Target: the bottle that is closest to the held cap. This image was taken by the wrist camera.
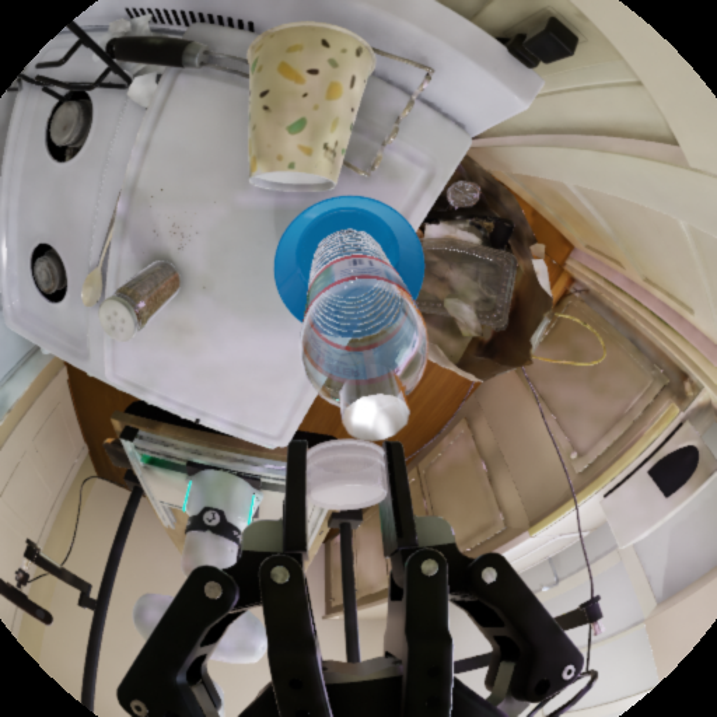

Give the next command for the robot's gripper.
Swing the held cap's rear end 9° towards the camera, pivoting on its leading end. Shift the held cap 12.4 mm right and 6.7 mm towards the camera. Then slide it straight on.
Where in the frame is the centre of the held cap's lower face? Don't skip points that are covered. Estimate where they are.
(344, 459)
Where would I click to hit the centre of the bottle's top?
(376, 419)
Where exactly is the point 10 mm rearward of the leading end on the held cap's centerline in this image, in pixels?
(346, 485)
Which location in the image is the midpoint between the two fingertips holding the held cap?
(343, 454)
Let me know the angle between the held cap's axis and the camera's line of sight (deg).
63
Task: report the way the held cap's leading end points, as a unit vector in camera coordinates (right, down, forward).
[-0.08, -0.70, 0.71]
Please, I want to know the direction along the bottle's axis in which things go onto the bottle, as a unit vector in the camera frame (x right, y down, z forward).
[-0.07, -0.57, 0.82]
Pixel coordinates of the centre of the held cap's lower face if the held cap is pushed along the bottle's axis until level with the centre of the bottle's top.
(343, 435)
